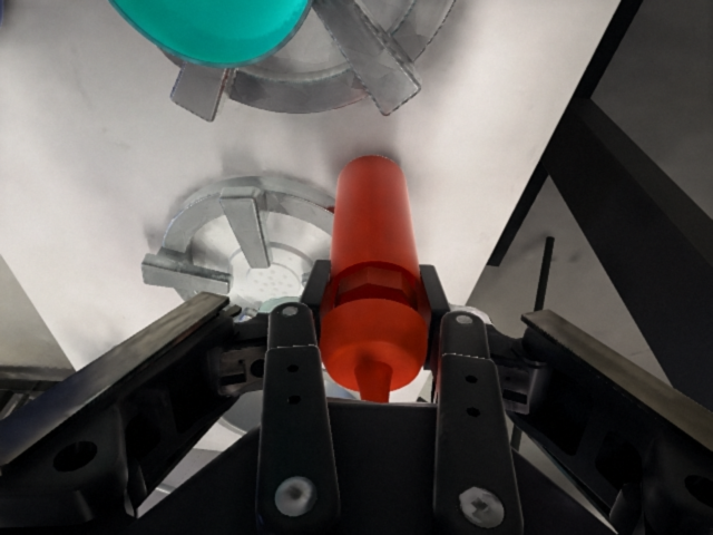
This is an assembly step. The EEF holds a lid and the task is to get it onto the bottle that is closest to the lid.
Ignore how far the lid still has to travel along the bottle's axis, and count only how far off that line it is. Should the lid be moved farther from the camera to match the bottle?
Yes
